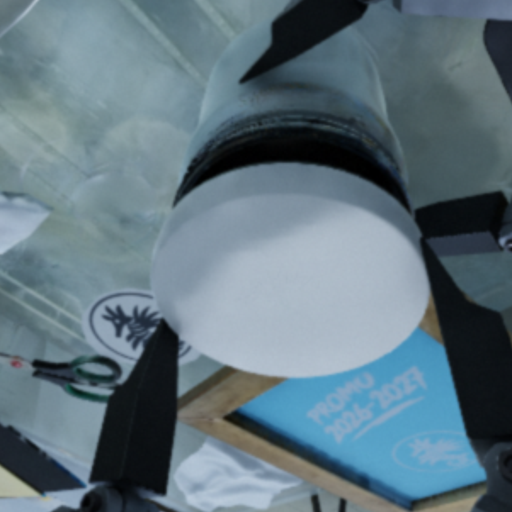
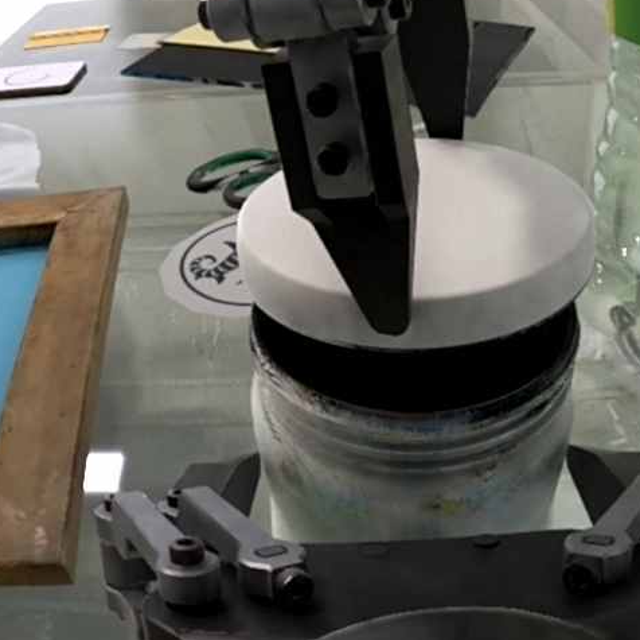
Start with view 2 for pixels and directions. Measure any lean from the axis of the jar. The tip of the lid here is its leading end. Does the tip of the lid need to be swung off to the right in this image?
No.
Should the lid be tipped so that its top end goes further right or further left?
right
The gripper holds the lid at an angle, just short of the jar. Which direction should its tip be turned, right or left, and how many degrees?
Left, 2 degrees
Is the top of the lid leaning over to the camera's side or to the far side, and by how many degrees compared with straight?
To the far side, 3 degrees.
